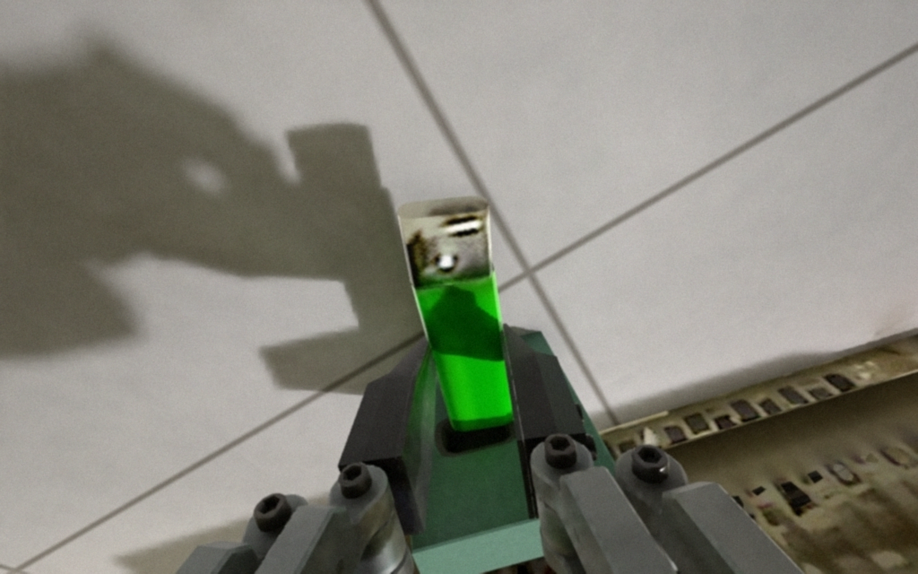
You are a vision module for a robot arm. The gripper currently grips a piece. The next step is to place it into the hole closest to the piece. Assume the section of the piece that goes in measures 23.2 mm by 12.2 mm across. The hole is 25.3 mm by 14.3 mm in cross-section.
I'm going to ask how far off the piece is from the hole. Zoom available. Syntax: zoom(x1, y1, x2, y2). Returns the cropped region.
zoom(330, 160, 700, 530)
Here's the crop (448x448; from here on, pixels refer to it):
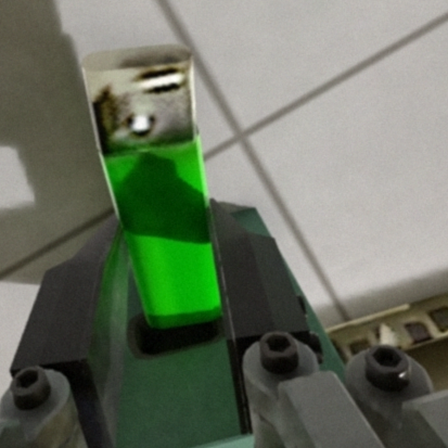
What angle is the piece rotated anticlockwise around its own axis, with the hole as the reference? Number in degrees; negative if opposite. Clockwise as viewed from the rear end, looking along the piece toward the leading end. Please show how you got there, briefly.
Across its leading end, its midline runs from x=145, y=314 to x=222, y=302
Matched to the hole, that would run from x=146, y=317 to x=221, y=298
So it's rolled about 7° clockwise
Answer: -7
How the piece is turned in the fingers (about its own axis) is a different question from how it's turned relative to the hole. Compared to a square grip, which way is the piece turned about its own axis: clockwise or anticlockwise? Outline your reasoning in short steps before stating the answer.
Across its leading end, its midline runs from x=145, y=314 to x=222, y=302
Square in the fingers, that would run from x=145, y=312 to x=223, y=303
So it's rolled about 3° anticlockwise
Answer: anticlockwise
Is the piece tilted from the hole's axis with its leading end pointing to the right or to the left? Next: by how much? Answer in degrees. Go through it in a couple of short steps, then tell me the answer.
Leading end at x=184, y=308
50 mm back along its center line: x=157, y=172
If it were straight, that would be at x=160, y=172
The difference has a component of 2.9 px to the left
At about 4.13 px/mm, that's 2.9 / 4.13 = 0.7 mm
Its rear end leans asin(0.7 / 50) = 1° that way, so its leading end points to the right
Answer: 1° right
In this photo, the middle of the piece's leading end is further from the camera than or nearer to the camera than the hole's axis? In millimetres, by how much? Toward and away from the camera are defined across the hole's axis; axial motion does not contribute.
3.2 mm further
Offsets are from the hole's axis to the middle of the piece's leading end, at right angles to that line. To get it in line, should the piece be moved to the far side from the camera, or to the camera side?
To the camera side, 3.2 mm.
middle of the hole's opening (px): x=176, y=327
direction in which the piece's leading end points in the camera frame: [0.16, 0.82, 0.54]
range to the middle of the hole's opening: 15.8 cm
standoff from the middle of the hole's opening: 3.8 mm
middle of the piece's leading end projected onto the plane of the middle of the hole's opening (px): x=185, y=316
